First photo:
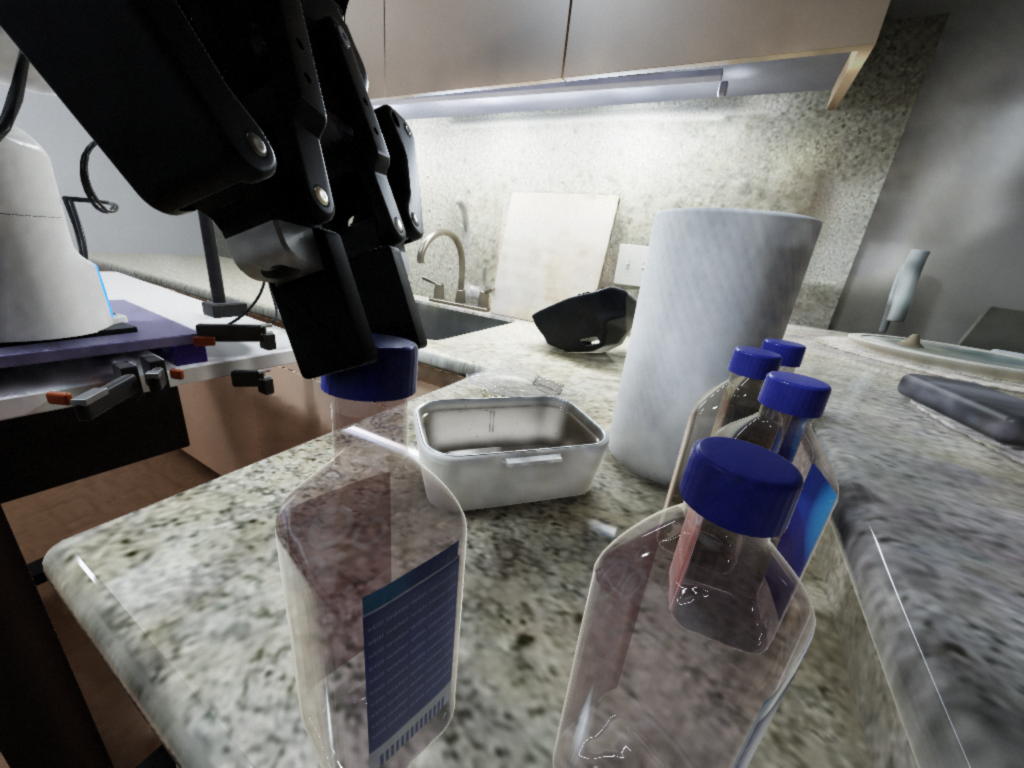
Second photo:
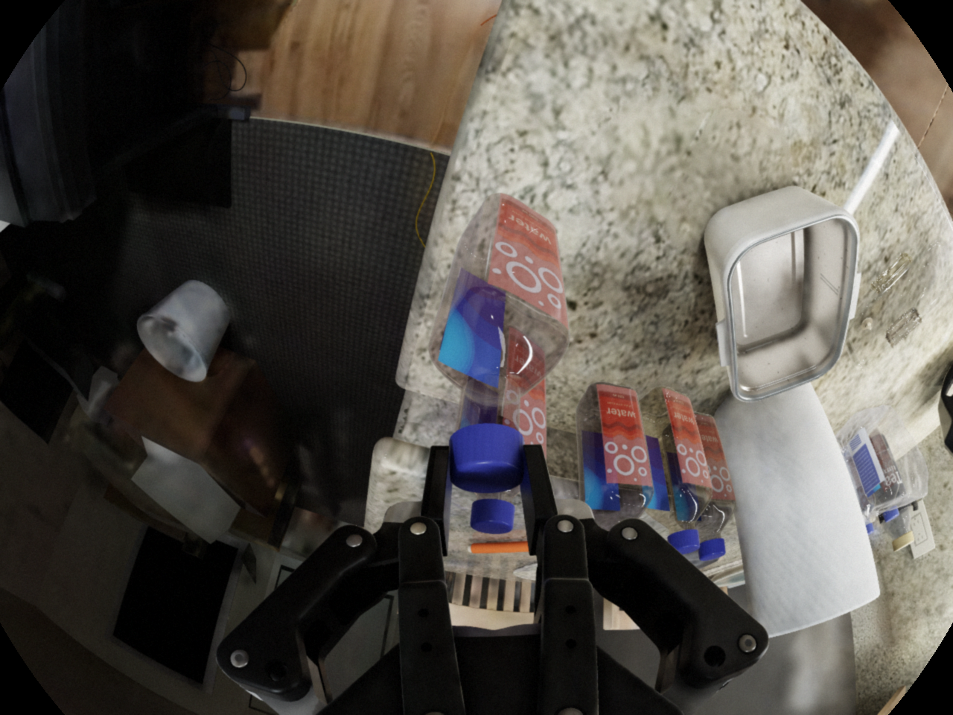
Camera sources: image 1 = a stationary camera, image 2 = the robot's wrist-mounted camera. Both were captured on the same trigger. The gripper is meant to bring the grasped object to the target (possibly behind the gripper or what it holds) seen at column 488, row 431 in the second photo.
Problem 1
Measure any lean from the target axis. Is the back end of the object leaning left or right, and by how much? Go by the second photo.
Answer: Right, 6°

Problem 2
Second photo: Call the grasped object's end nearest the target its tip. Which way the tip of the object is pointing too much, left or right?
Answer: It points too much to the left.

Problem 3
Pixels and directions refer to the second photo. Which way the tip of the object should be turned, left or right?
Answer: It should be turned to the right.
